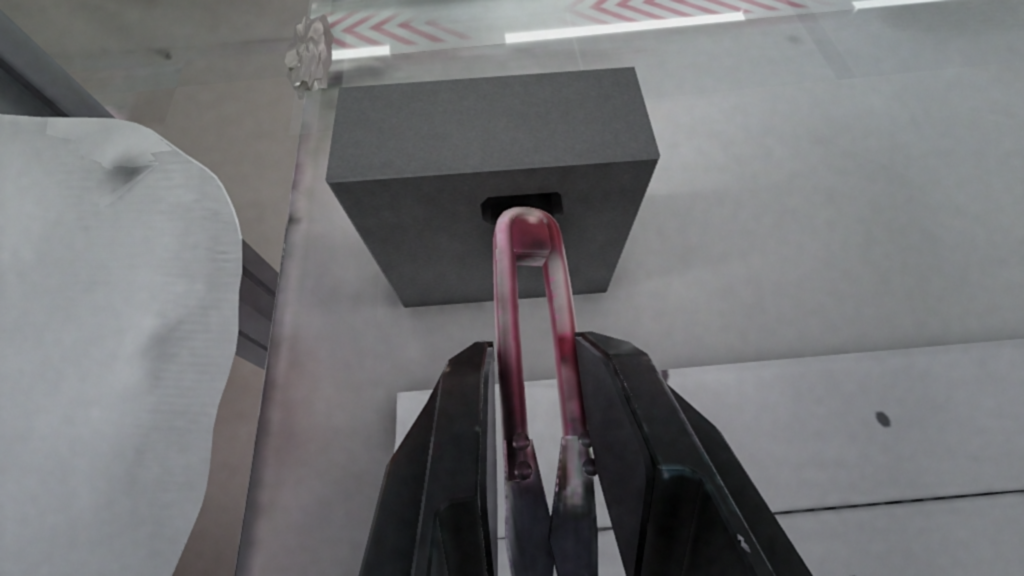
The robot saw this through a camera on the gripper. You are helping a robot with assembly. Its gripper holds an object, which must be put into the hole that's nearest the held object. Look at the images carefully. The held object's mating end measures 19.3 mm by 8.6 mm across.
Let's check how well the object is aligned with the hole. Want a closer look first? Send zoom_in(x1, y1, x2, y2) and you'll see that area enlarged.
zoom_in(390, 130, 680, 420)
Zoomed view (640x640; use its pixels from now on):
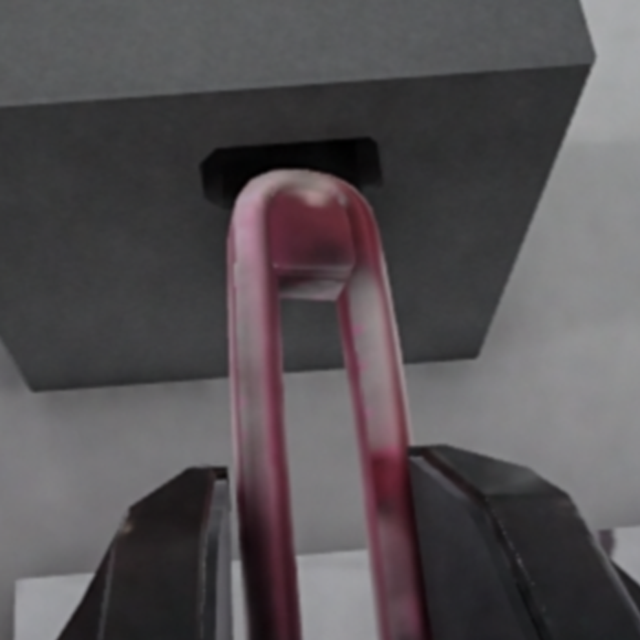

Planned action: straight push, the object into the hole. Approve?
No. Turn the object 13.4° anticlockwise, as seen from its back end. Then guide it straight in.

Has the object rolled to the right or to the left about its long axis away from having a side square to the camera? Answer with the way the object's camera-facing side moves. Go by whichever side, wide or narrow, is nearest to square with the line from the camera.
Right

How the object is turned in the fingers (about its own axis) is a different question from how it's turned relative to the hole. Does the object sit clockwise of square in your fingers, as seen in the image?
Yes
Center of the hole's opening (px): x=293, y=174
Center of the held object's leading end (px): x=299, y=181
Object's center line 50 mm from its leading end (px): x=332, y=559
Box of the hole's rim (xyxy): [198, 136, 386, 209]
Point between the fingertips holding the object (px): x=326, y=472
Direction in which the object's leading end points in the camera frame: [-0.06, -0.89, 0.46]
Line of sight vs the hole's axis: 53.7°
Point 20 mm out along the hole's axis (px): x=306, y=308
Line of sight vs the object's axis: 53.1°
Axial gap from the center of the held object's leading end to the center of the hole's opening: 1 mm
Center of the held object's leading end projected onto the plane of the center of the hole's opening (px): x=298, y=173
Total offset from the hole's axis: 1 mm
